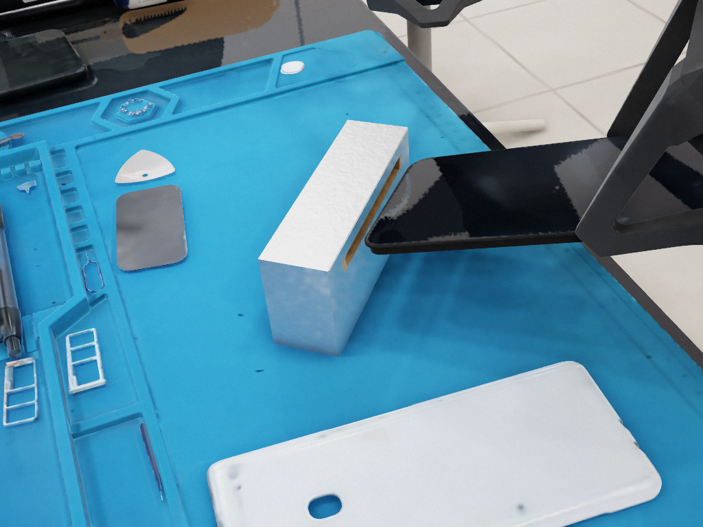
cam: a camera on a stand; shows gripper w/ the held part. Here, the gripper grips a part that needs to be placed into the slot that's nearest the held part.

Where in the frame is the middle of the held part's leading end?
x=388, y=204

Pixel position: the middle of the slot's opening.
x=374, y=209

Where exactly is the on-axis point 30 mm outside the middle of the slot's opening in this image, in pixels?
x=438, y=219

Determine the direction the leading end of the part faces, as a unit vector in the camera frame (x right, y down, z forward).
[-0.88, 0.04, 0.47]

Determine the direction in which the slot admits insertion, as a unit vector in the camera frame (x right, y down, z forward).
[-0.94, -0.16, 0.30]

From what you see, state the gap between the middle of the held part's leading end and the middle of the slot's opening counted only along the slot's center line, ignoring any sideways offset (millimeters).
6.7 mm

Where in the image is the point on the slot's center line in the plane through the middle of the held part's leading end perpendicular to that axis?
x=388, y=211

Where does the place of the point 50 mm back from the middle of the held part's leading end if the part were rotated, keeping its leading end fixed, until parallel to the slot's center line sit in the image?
x=498, y=221

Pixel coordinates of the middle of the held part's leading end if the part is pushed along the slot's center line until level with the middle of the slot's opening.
x=374, y=202

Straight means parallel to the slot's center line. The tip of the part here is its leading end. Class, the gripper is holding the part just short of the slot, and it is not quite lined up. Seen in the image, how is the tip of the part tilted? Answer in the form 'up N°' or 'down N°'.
down 11.9°

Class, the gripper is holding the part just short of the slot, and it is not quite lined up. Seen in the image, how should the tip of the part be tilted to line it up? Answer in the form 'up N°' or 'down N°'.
up 11.9°

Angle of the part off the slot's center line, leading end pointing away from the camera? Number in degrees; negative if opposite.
10.2

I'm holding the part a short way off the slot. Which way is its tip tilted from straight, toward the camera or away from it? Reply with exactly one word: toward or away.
away

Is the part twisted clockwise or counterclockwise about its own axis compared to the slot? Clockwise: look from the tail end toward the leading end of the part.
clockwise
